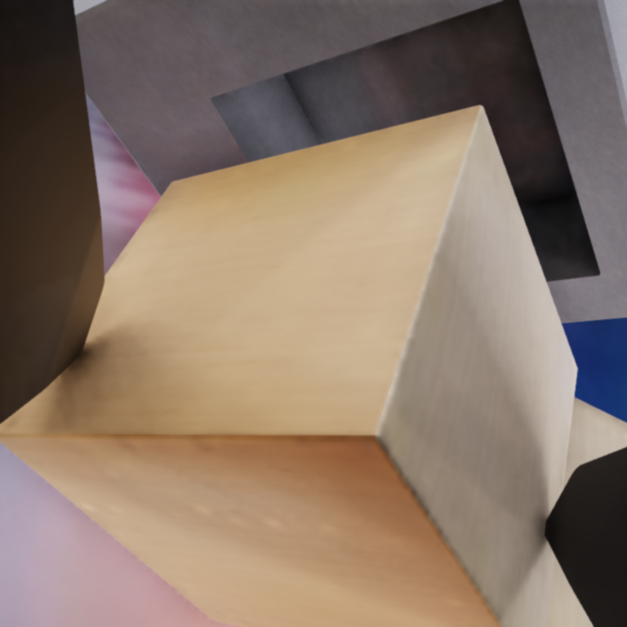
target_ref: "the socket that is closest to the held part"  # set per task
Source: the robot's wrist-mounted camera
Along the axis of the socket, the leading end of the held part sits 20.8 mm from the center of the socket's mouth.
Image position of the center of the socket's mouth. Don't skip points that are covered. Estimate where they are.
(407, 187)
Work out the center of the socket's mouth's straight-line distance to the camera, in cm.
14.7 cm
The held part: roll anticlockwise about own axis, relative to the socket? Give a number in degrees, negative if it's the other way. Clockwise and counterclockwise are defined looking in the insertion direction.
0
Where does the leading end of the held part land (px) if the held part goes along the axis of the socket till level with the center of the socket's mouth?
(401, 204)
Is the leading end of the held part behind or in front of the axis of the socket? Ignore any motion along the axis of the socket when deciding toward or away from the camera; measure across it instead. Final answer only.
Behind
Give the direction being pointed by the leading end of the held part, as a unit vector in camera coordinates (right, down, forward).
[0.32, -0.72, 0.61]
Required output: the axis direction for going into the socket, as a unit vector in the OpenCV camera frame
[0.30, -0.72, 0.62]
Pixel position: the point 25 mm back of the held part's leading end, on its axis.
(336, 380)
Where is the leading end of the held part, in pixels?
(376, 275)
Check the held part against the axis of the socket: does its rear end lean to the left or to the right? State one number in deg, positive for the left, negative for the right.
1
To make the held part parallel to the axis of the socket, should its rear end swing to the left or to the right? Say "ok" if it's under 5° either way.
ok
